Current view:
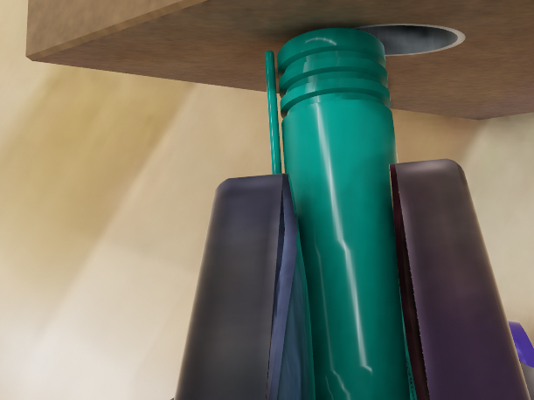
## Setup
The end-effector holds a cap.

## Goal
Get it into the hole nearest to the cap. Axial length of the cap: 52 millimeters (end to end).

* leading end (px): [323, 50]
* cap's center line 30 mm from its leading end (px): [352, 326]
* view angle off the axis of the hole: 77°
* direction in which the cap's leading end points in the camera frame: [-0.11, -0.91, 0.41]
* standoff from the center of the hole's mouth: 1.6 mm
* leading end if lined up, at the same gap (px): [383, 54]
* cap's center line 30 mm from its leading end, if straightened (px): [329, 330]
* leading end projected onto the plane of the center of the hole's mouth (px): [323, 37]

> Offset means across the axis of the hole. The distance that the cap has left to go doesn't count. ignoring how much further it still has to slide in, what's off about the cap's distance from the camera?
it's too close

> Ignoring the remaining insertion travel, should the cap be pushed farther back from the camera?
Yes.

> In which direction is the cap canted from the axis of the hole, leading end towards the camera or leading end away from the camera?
away

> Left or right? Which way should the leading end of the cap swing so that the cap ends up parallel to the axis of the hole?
right
